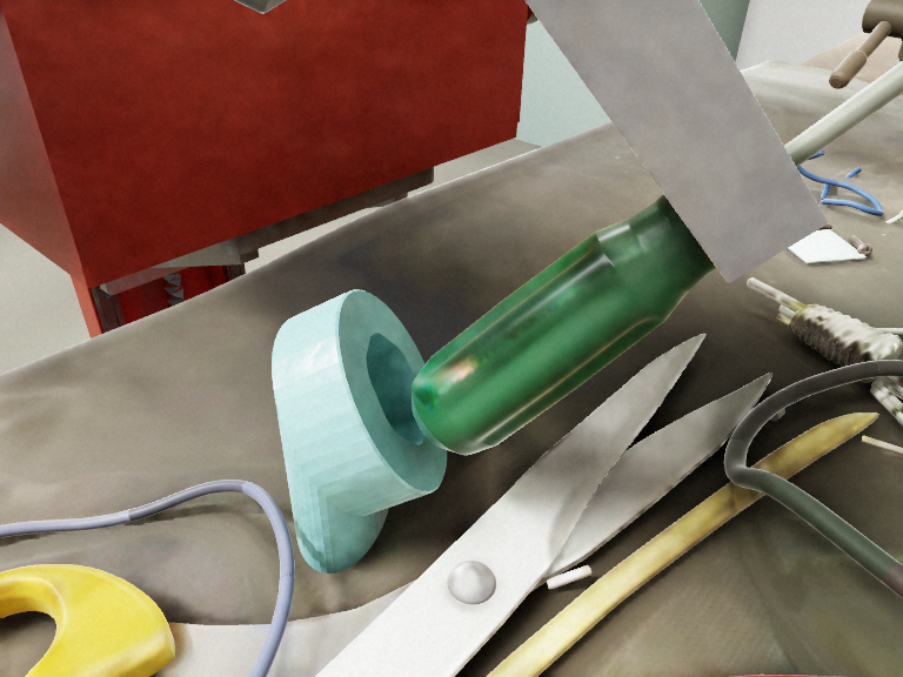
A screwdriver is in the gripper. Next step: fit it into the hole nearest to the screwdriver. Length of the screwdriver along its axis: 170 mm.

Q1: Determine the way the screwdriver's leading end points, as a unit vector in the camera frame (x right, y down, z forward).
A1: [-0.72, 0.58, 0.39]

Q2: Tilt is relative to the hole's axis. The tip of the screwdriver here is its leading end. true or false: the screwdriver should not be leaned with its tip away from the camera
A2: true

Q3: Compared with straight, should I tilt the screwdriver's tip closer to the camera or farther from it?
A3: Closer to the camera.

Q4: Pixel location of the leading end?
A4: (430, 425)

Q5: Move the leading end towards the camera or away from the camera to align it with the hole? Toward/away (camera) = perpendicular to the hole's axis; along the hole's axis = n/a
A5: Away

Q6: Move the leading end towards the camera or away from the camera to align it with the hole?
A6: Away

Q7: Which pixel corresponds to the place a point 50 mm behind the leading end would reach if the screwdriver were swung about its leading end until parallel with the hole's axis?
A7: (613, 355)

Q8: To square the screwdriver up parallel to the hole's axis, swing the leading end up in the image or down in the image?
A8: Up

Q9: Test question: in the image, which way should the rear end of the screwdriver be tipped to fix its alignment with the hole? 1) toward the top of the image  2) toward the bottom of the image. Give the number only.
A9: 2

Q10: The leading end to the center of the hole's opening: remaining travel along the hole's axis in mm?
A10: 5.3 mm

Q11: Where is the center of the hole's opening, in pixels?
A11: (398, 388)

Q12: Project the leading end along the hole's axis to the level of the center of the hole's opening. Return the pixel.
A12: (412, 432)
